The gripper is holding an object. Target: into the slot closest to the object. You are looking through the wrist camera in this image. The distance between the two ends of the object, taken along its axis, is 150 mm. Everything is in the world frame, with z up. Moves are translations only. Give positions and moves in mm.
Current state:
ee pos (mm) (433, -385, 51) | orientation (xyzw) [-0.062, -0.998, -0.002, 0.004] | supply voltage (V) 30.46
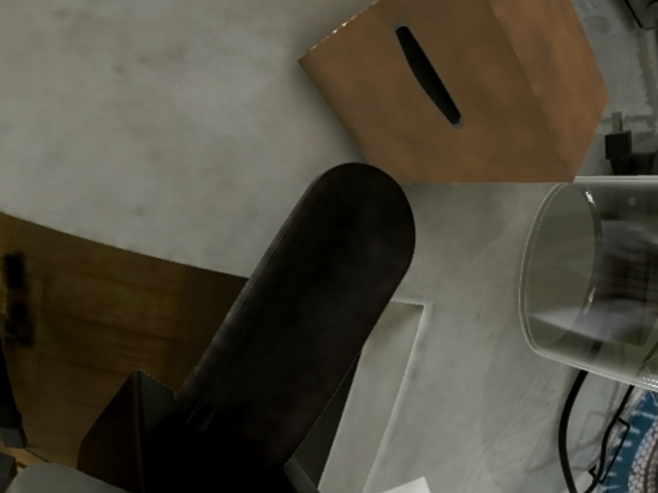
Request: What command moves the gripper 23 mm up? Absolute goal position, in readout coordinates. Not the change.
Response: (433, -385, 74)
